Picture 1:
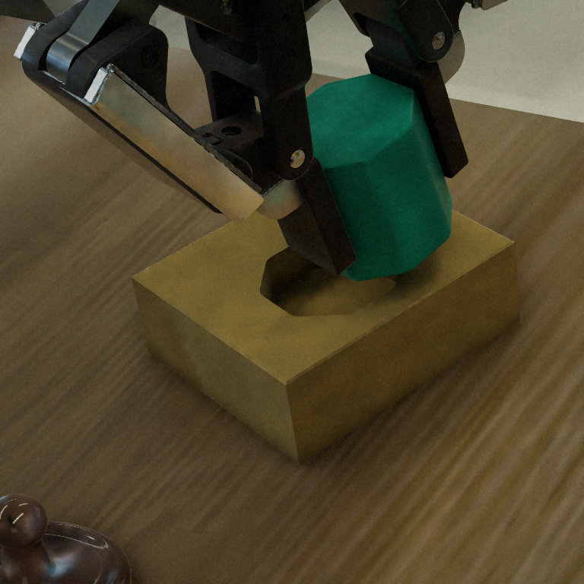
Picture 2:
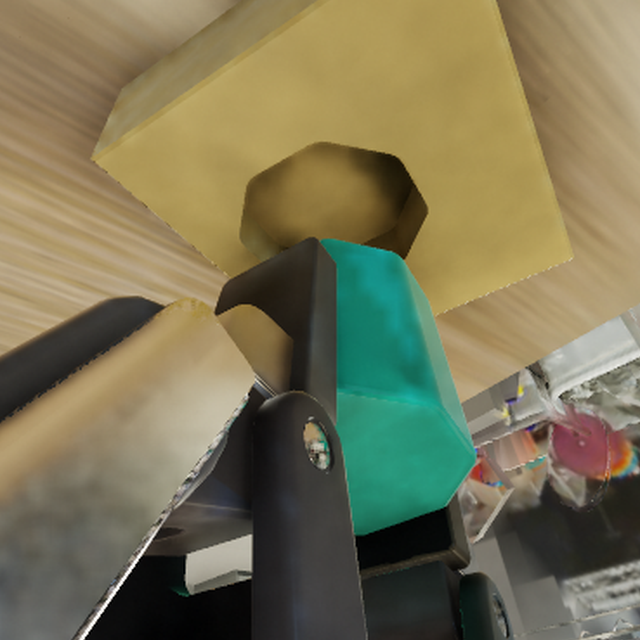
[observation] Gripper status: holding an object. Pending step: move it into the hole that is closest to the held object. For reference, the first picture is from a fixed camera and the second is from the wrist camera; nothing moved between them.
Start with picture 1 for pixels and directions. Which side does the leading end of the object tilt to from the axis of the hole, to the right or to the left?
right
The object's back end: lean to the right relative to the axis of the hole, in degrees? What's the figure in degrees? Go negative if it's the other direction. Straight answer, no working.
-11
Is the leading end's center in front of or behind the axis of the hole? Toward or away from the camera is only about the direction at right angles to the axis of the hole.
behind
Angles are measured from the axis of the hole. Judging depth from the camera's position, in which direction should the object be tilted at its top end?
Away from the camera's position
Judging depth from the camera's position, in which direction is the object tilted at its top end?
Toward the camera's position
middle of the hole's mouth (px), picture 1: (329, 272)
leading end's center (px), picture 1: (386, 230)
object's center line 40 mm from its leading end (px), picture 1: (344, 119)
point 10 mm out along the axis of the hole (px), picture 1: (325, 243)
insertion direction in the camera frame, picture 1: [0.13, 0.80, 0.59]
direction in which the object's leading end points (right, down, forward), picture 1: [0.31, 0.70, 0.65]
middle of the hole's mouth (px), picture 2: (333, 224)
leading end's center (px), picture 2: (340, 312)
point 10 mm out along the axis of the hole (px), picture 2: (338, 257)
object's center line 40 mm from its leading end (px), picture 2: (348, 475)
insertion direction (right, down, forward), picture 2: [-0.09, -0.72, 0.69]
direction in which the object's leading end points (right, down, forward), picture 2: [-0.01, -0.57, 0.82]
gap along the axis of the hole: 10.0 mm
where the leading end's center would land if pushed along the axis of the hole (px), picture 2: (335, 279)
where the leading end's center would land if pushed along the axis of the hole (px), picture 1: (390, 260)
